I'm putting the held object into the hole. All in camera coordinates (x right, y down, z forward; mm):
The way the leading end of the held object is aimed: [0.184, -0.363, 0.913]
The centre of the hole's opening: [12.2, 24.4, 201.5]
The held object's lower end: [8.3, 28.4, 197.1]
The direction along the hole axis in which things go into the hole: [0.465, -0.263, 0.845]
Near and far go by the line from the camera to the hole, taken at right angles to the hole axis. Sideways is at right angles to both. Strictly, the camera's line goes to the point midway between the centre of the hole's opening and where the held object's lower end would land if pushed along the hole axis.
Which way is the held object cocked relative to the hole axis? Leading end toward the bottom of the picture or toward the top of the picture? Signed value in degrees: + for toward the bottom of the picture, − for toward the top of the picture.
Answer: -16
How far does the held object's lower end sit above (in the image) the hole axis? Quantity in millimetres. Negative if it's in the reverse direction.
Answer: -1
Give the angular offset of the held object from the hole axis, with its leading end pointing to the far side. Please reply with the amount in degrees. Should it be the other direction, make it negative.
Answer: 8
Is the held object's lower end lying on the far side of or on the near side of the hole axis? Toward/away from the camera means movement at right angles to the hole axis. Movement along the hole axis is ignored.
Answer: far side
